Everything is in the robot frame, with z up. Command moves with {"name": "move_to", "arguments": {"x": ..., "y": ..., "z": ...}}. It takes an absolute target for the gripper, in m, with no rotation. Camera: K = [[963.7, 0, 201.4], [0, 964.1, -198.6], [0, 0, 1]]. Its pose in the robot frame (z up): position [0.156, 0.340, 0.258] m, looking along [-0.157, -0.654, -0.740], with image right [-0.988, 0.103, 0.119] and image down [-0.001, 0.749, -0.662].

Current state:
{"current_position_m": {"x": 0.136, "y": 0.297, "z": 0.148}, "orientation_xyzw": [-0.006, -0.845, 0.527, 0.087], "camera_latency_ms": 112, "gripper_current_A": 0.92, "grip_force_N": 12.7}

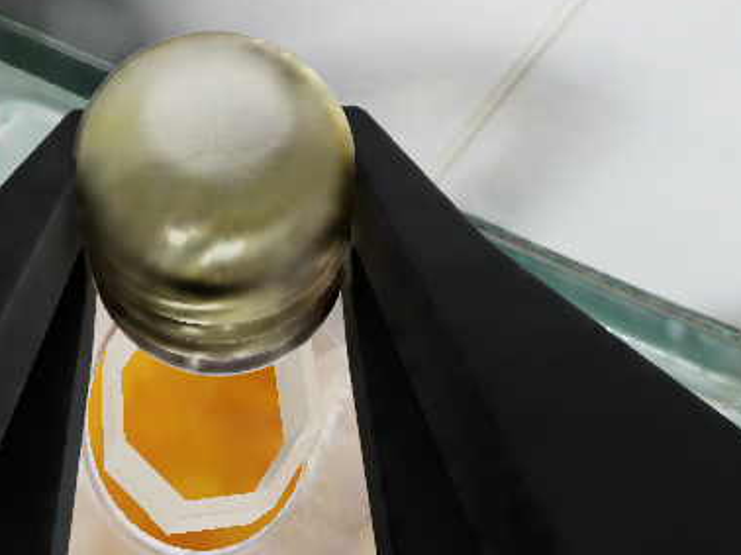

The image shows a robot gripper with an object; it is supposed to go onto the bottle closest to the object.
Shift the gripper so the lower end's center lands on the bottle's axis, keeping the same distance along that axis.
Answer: {"name": "move_to", "arguments": {"x": 0.137, "y": 0.311, "z": 0.148}}
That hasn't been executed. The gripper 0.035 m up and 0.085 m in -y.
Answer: {"name": "move_to", "arguments": {"x": 0.136, "y": 0.212, "z": 0.183}}
